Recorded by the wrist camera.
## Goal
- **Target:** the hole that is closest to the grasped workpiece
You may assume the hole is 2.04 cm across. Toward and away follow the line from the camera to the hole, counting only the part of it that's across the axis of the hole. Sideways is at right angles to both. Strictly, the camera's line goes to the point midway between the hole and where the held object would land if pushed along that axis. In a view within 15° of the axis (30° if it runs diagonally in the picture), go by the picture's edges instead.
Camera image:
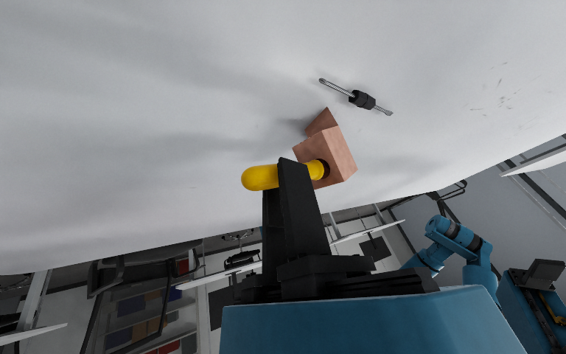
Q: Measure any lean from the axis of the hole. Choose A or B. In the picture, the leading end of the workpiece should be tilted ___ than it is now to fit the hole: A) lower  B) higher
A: B

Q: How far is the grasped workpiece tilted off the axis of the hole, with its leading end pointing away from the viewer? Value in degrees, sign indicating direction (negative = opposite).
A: -1.8

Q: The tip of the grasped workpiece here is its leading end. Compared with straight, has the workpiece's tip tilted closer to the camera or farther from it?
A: Closer to the camera.

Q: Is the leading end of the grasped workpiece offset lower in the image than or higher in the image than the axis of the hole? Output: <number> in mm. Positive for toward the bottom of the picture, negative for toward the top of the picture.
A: -1.2
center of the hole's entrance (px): (320,168)
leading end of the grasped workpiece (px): (316,169)
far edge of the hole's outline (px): (312,173)
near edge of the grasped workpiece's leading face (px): (323,165)
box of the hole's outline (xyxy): [310, 158, 330, 179]
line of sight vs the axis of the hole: 33.9°
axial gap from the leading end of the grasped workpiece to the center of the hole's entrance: 3.3 mm
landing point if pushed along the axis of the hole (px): (318,168)
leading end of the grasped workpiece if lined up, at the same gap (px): (318,170)
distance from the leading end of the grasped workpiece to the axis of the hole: 2.3 mm
